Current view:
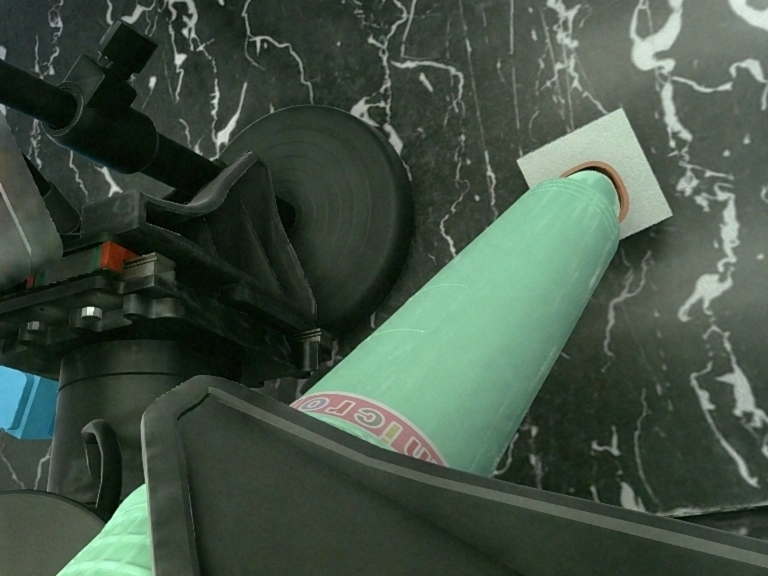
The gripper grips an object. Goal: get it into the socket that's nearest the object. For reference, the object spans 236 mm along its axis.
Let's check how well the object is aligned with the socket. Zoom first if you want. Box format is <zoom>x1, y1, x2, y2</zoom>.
<zoom>540, 140, 710, 310</zoom>
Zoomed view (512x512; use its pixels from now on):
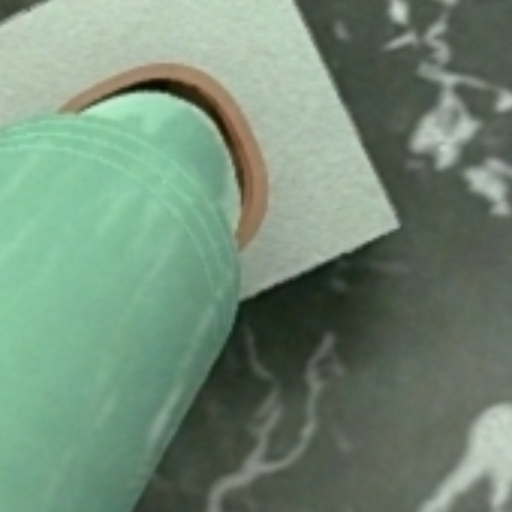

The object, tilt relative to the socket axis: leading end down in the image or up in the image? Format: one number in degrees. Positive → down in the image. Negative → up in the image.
-15

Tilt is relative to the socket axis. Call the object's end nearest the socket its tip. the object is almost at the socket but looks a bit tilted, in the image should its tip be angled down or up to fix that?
its tip should be angled down.

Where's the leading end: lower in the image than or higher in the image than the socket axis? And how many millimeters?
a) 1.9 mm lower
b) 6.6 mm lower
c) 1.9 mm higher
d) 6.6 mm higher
c

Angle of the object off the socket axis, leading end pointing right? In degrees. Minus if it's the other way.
14

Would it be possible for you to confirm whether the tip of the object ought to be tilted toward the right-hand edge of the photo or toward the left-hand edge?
It ought to be tilted toward the left-hand edge.

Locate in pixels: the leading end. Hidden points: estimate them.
(157, 166)

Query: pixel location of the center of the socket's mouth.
(149, 179)

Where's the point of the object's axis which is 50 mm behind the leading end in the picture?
(38, 316)

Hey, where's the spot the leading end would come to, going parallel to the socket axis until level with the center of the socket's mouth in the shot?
(151, 163)
